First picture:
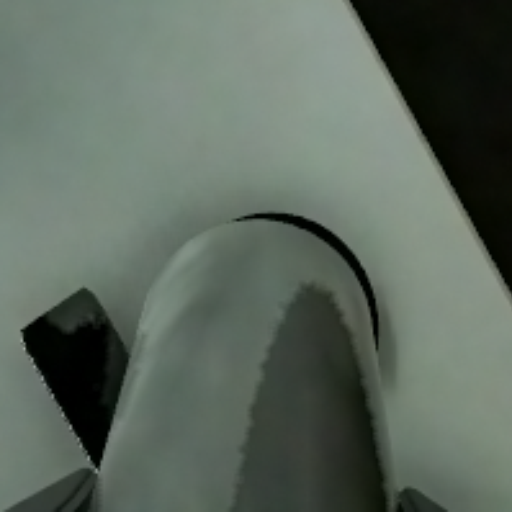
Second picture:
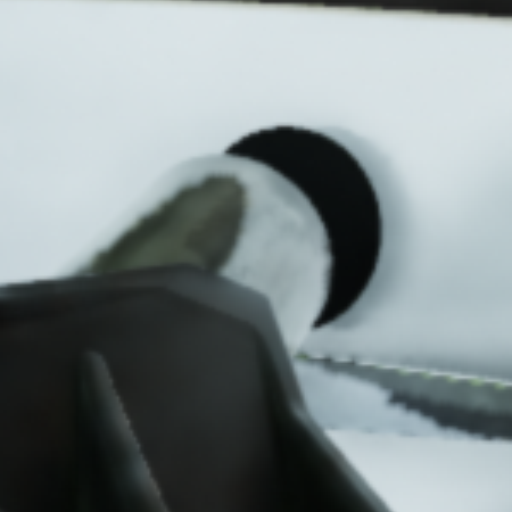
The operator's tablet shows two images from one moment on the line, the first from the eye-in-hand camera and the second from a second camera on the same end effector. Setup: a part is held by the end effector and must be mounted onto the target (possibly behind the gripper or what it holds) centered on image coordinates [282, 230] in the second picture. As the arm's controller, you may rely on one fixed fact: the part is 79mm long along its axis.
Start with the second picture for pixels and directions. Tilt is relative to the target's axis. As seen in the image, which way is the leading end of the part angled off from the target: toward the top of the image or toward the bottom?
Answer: top
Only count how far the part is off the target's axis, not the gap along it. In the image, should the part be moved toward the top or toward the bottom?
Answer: Top
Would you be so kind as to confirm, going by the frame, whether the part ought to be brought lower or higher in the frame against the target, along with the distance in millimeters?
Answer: Higher, 3.7 mm
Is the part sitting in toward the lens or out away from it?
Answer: out
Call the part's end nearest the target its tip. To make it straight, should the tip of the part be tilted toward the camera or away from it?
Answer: The tip should be tilted 8° toward the camera.
